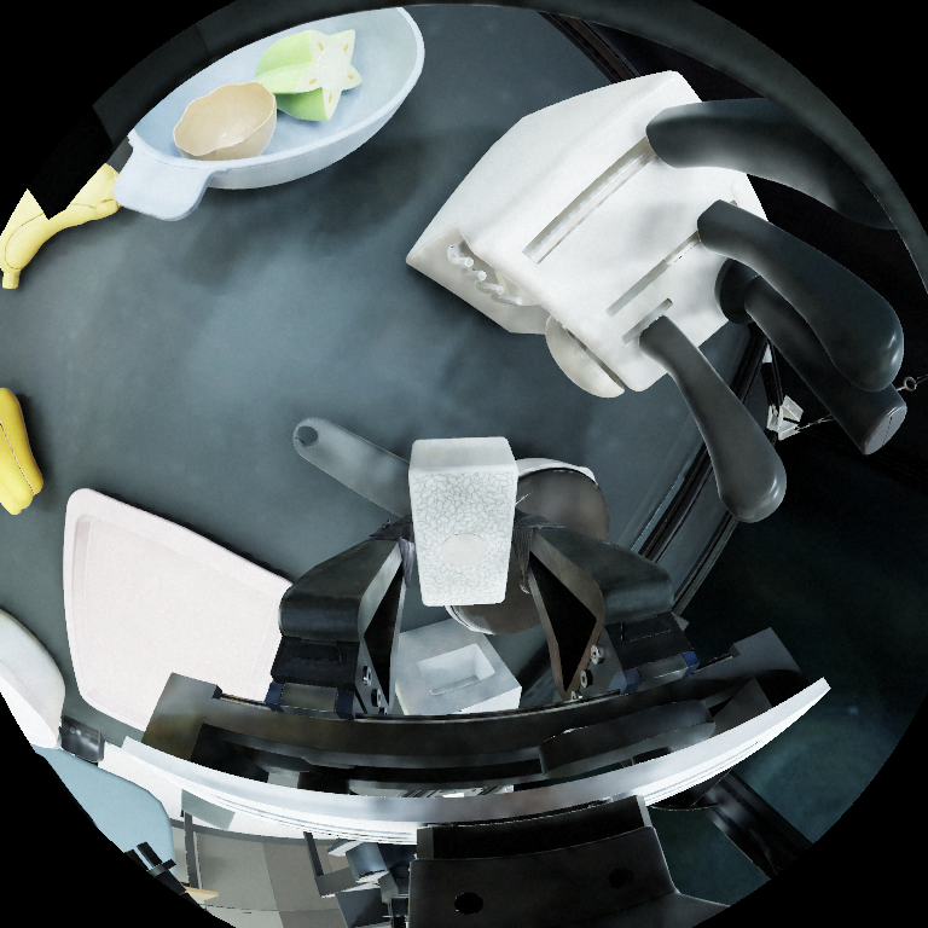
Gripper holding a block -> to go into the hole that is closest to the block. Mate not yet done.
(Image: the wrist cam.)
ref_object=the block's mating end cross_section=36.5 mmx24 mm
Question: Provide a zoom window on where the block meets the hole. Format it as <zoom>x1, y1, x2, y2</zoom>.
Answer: <zoom>210, 360, 600, 750</zoom>
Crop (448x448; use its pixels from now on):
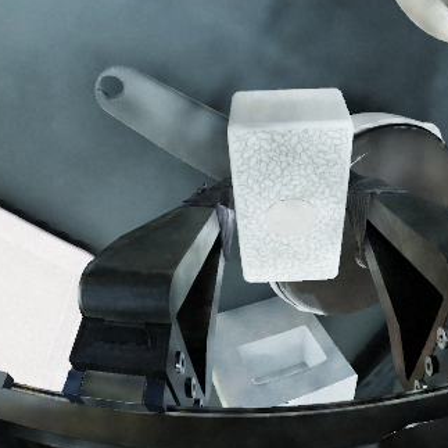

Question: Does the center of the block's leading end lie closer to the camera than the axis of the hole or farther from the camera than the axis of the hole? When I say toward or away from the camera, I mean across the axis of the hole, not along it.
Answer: closer

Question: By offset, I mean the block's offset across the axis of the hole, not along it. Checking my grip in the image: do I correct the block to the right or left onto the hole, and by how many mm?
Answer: Left, 5.9 mm

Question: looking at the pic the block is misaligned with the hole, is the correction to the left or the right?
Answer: to the left

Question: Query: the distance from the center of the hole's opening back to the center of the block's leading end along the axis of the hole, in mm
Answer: 76.5

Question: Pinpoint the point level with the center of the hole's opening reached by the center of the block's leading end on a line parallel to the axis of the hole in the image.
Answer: (293, 366)

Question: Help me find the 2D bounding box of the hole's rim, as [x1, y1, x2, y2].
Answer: [236, 324, 328, 386]

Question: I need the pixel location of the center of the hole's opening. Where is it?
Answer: (281, 354)

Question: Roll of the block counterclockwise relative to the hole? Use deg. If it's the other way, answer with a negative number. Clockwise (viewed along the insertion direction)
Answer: -21

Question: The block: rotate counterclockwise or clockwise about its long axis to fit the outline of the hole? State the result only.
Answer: counterclockwise

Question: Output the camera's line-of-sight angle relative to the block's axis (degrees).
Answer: 40

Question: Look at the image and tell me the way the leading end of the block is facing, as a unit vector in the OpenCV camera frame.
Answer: [0.01, 0.87, 0.50]

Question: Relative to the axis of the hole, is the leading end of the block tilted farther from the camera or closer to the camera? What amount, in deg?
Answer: 9 degrees farther

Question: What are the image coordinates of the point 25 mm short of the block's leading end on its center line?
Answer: (289, 216)

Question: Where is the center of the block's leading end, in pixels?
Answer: (289, 260)

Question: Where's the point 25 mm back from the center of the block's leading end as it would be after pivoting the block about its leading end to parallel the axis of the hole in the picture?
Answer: (288, 209)
